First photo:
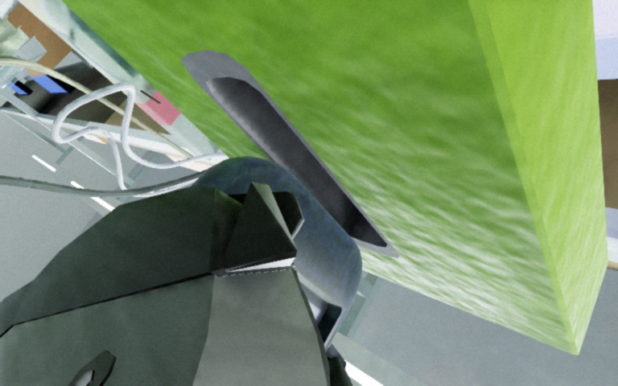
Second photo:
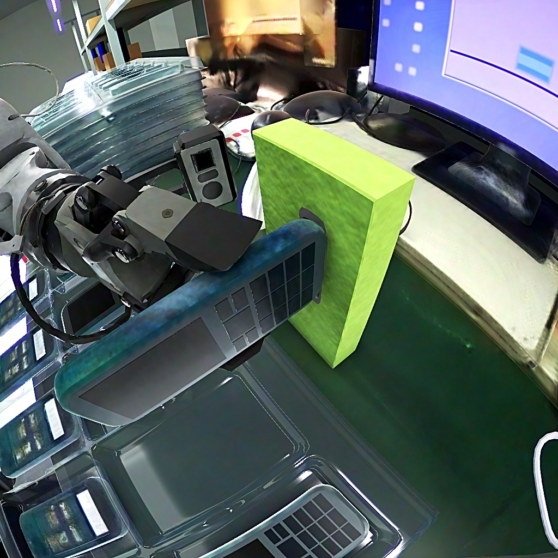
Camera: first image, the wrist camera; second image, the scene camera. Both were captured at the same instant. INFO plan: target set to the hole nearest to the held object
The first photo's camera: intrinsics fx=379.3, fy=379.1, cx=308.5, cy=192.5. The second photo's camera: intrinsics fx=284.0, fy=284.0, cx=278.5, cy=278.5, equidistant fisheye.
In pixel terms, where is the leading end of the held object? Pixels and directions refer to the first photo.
(315, 204)
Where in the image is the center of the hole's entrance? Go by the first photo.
(310, 178)
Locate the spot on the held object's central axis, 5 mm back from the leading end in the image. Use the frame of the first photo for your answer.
(304, 222)
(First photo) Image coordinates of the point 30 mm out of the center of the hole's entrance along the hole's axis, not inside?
(227, 308)
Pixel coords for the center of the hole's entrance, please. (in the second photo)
(311, 262)
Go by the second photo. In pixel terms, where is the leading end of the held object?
(319, 255)
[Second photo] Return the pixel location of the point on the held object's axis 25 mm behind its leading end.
(277, 283)
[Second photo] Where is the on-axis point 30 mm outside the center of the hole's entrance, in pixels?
(263, 293)
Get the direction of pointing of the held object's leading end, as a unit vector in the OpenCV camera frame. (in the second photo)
[0.79, -0.52, 0.32]
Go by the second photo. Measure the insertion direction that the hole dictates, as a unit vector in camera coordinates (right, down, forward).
[0.80, -0.51, 0.32]
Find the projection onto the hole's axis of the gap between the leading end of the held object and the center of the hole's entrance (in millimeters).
1
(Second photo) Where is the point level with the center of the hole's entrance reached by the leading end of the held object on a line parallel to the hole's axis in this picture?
(320, 255)
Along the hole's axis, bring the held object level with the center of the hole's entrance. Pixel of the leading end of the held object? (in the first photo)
(316, 202)
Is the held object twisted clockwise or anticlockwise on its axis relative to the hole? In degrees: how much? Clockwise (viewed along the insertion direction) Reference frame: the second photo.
0.6° clockwise
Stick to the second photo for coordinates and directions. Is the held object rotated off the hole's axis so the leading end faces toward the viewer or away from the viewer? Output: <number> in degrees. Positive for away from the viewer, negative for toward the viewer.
0.2
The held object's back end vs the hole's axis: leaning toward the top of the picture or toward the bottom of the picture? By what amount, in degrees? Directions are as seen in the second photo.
0.4° down
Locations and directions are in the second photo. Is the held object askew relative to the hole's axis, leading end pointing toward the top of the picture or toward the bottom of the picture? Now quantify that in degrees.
0.4° up
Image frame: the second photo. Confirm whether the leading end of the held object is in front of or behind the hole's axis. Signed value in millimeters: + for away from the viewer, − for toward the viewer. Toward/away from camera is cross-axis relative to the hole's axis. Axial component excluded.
-13
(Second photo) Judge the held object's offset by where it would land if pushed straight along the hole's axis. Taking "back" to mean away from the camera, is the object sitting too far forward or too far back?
too far forward
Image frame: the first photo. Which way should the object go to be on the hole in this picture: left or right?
left
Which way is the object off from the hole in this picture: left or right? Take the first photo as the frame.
right
